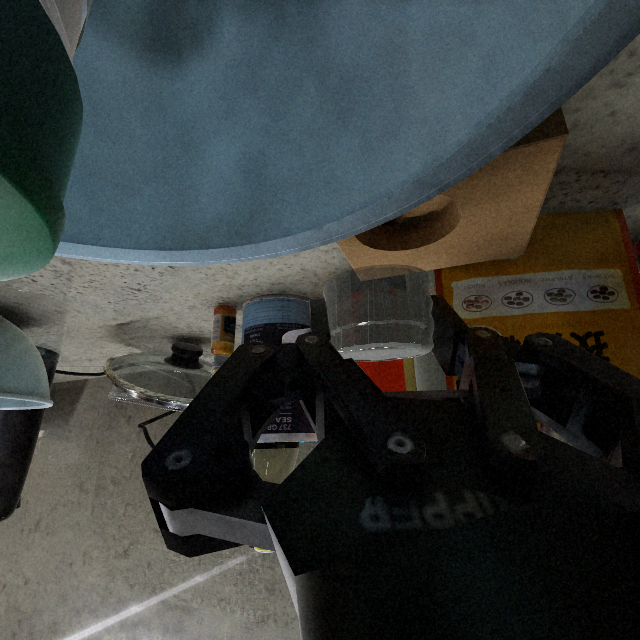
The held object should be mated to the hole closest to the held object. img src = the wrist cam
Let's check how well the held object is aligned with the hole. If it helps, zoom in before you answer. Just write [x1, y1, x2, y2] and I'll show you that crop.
[250, 150, 510, 410]
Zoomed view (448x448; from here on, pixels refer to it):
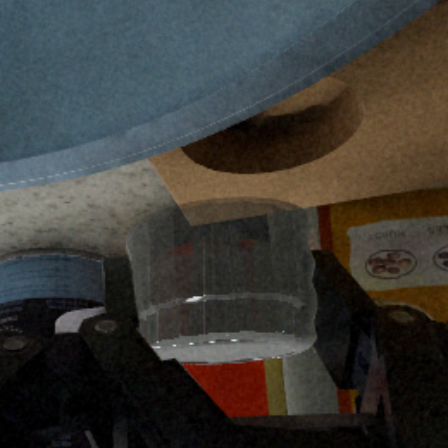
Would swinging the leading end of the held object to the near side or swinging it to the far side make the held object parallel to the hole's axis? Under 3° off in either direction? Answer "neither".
far side
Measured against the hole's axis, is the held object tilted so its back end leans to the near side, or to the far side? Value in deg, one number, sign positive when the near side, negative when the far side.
-5
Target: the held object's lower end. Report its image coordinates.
[216, 229]
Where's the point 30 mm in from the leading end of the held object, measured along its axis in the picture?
[223, 336]
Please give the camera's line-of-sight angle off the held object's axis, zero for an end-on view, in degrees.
71°
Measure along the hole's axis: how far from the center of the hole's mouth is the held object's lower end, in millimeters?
29.4 mm
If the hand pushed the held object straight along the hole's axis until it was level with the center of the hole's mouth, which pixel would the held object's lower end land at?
[209, 137]
